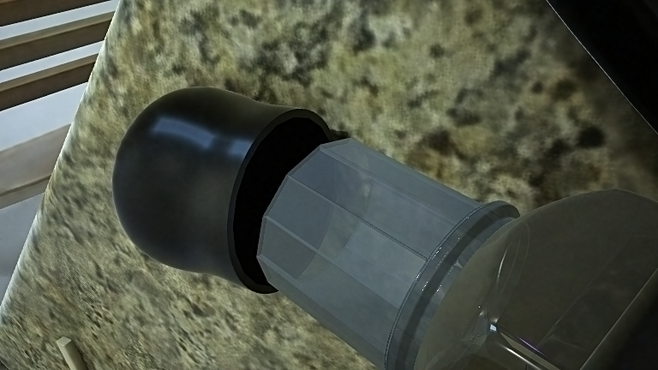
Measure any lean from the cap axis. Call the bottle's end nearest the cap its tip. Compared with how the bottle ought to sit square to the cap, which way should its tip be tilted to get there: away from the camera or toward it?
Toward it

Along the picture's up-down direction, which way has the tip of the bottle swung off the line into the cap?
Upward

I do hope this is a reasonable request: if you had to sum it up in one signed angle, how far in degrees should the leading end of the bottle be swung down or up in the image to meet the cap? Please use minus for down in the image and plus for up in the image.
-14°

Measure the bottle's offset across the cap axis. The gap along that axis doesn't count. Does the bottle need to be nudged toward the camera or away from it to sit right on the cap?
Toward it

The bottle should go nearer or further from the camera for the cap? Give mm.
Nearer, 3.3 mm.

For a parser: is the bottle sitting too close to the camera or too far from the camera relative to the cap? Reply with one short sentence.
It is too far from the camera.

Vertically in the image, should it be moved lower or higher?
Higher

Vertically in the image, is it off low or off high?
Low
